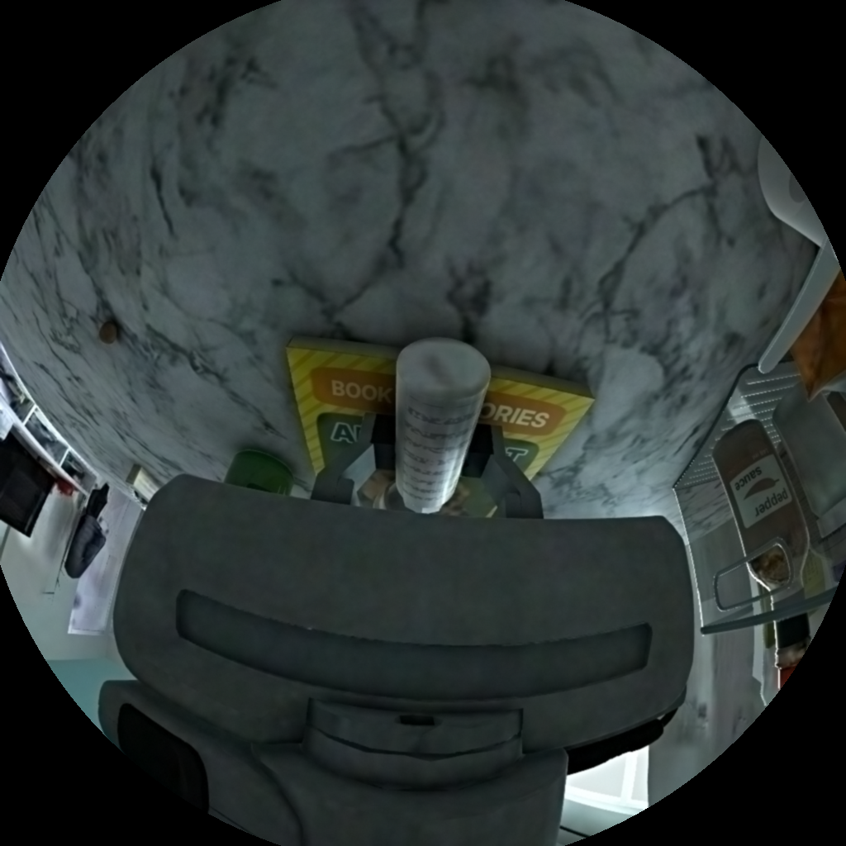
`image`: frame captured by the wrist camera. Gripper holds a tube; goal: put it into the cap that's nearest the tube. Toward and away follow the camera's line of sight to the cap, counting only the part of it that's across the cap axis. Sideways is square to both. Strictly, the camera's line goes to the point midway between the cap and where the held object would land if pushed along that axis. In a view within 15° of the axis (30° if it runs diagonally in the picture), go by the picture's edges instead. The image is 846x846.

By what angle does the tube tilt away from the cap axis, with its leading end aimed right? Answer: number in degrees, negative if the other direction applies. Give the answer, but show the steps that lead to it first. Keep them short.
Leading end at (424, 494)
50 mm back along its center line: (433, 434)
If it were straight, that would be at (466, 438)
The difference has a component of 28.7 px left
At about 2.6 px/mm, that's 28.7 / 2.6 = 11.0 mm
Its tail end leans asin(11.0 / 50) = 13° that way, so its leading end points right
=> 13

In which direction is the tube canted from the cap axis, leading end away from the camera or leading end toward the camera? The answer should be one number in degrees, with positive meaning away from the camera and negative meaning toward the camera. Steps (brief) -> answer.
Leading end at (424, 494)
50 mm back along its center line: (433, 434)
If it were straight, that would be at (466, 438)
The difference has a component of 13.1 px toward the camera
At about 1.86 px/mm, that's 13.1 / 1.86 = 7.0 mm
Its tail end leans asin(7.0 / 50) = 8° that way, so its leading end points away from the camera
=> 8

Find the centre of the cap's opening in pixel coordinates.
(410, 500)

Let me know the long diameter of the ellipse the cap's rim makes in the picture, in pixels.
47

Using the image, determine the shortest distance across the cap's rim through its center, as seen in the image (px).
40

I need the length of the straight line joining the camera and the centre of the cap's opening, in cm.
16.7 cm

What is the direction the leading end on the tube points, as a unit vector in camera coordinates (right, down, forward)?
[-0.07, 0.64, 0.76]

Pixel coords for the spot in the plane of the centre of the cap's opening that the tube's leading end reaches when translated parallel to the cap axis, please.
(417, 502)

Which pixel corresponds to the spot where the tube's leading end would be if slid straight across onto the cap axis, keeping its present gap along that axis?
(415, 492)

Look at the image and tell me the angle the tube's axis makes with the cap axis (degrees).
15
